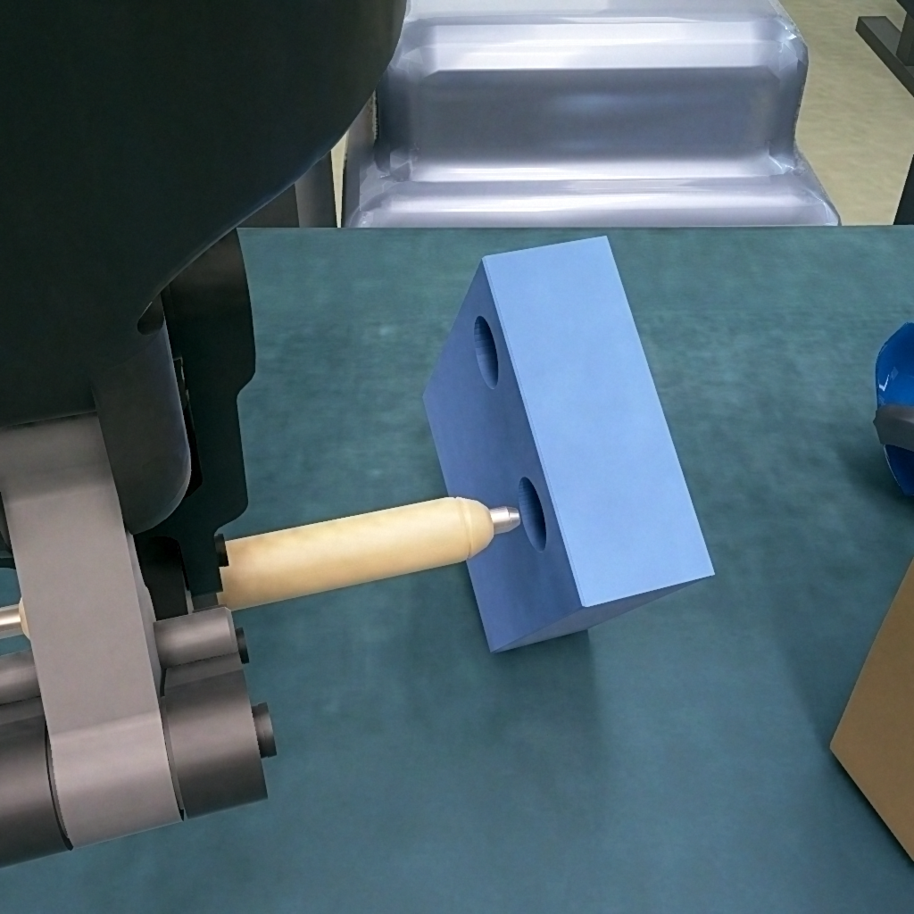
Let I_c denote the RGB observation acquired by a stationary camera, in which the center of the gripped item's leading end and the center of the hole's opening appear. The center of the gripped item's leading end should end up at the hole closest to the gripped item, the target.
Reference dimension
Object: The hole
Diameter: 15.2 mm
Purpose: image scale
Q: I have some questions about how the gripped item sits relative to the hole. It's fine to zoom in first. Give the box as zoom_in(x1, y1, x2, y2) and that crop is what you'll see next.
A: zoom_in(270, 300, 610, 640)
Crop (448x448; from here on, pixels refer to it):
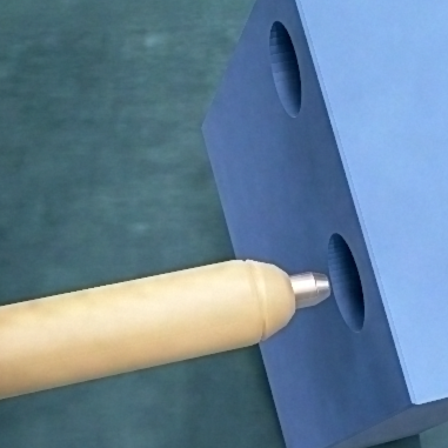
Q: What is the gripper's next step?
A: It's lined up and straight, so push it straight in.
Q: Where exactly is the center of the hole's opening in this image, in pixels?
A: [345, 282]
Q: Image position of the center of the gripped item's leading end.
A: [328, 285]
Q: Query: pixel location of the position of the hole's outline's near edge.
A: [360, 279]
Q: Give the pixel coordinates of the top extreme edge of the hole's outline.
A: [334, 233]
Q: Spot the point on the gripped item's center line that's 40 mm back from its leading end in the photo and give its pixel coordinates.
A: [63, 339]
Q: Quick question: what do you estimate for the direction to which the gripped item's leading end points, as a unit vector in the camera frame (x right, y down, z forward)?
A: [0.95, -0.18, 0.24]
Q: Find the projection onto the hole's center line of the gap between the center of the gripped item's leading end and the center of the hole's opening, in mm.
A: 2.9 mm
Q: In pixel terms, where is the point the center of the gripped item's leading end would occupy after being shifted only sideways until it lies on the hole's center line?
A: [327, 286]
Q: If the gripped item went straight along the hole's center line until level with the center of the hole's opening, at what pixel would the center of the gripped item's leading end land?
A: [346, 280]
